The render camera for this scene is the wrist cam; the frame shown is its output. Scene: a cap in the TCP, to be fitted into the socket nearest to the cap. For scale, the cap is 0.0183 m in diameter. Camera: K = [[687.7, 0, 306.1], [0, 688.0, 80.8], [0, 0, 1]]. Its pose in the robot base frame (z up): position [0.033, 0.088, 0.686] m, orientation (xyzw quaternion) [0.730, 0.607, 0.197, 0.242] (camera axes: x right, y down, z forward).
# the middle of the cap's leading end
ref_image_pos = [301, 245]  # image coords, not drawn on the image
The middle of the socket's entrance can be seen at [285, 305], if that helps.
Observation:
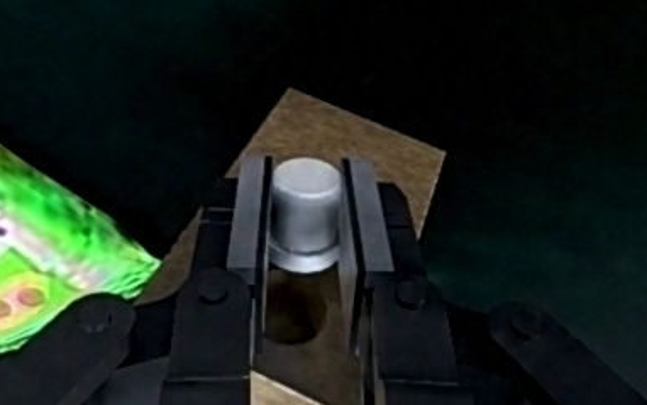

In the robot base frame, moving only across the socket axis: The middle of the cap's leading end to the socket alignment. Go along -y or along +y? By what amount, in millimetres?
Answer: 0.9 mm -y

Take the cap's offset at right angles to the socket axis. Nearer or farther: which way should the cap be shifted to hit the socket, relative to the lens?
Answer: Nearer

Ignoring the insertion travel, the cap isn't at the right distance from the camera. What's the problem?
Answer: It's too far from the camera.

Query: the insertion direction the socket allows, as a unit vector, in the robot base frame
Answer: [0.92, -0.40, 0.00]

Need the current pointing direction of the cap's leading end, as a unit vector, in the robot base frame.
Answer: [0.95, -0.25, 0.18]

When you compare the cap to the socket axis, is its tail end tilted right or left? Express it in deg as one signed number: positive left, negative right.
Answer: +11

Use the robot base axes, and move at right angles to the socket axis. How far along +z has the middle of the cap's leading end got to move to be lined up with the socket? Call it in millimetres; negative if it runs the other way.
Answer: +7.7

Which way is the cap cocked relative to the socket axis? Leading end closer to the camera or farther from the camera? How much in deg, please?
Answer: 8° closer

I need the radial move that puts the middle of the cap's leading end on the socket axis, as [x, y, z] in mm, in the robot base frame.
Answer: [-0.4, -0.9, 7.7]

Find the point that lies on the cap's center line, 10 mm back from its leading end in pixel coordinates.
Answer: [304, 209]

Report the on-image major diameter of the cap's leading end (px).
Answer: 81

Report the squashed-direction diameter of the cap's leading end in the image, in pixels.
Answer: 53

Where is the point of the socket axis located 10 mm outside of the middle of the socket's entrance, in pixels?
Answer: [294, 278]

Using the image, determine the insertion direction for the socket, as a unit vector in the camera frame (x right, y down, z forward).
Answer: [-0.22, 0.78, 0.58]

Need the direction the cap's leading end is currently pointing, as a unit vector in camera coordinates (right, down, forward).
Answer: [-0.07, 0.90, 0.44]

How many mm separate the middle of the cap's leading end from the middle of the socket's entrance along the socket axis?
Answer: 12.1 mm

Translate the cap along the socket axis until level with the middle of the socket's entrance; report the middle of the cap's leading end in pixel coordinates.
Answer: [290, 278]
